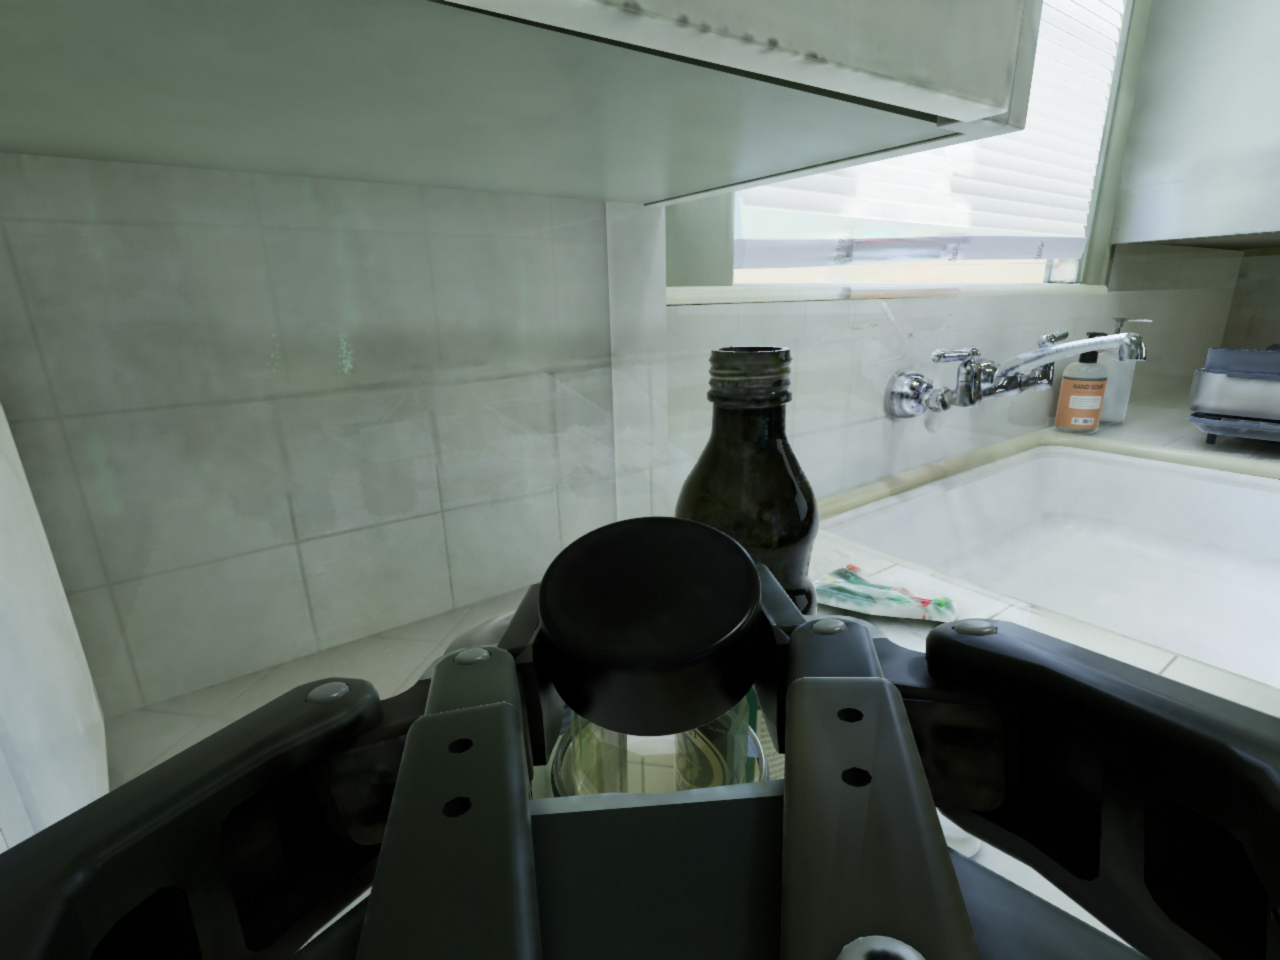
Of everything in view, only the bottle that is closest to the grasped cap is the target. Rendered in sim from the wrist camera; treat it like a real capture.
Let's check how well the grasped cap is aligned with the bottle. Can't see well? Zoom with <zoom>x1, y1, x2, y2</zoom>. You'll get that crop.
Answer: <zoom>530, 510, 850, 830</zoom>
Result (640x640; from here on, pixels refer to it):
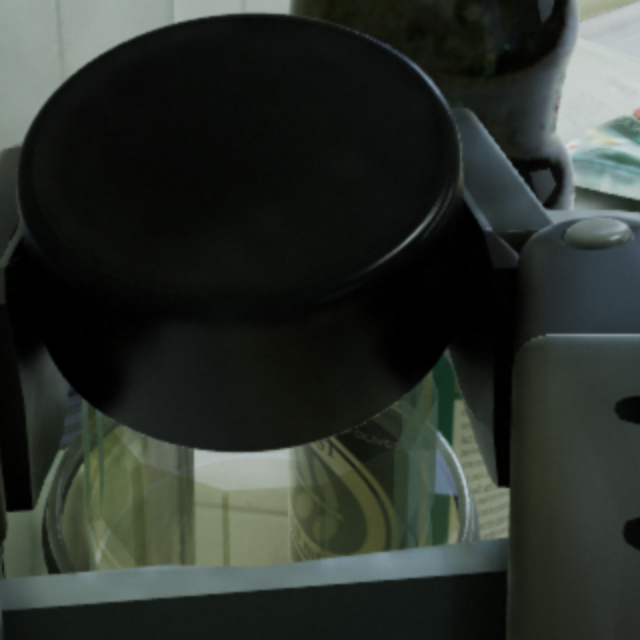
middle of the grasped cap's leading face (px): [249, 265]
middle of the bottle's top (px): [257, 374]
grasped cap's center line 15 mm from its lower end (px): [237, 146]
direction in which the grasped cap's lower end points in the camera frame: [0.08, 0.85, 0.53]
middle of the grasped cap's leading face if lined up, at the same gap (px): [255, 266]
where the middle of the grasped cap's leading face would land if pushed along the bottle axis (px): [251, 374]
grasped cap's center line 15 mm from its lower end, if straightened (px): [246, 121]
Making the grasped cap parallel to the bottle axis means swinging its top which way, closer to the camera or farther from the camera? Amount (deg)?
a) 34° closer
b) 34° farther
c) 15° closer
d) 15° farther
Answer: d
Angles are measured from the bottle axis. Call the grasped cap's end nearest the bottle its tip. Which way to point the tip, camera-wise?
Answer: Toward the camera.
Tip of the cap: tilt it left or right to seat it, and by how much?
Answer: Left by 3°
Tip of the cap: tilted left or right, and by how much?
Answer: Right by 3°
